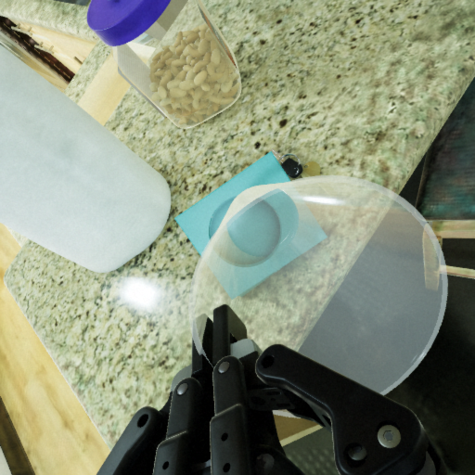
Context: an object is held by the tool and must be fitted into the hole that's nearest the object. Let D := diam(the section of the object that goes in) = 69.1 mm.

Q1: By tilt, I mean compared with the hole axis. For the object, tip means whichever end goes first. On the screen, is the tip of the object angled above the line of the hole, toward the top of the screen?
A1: Yes
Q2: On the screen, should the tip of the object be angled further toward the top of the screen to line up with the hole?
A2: No
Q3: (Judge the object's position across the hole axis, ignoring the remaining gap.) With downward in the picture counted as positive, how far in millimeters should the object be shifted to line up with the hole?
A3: +10.7 mm
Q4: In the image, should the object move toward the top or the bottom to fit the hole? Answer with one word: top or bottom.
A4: bottom
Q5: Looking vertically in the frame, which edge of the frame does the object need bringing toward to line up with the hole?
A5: The bottom edge
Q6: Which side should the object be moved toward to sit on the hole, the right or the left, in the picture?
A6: left
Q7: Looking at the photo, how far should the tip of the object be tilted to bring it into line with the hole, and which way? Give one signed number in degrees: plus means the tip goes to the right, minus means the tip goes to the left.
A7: 4°
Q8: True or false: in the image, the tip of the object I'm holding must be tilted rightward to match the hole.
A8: True
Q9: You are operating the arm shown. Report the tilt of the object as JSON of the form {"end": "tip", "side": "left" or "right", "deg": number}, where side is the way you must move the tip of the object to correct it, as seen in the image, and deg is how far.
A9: {"end": "tip", "side": "right", "deg": 4}
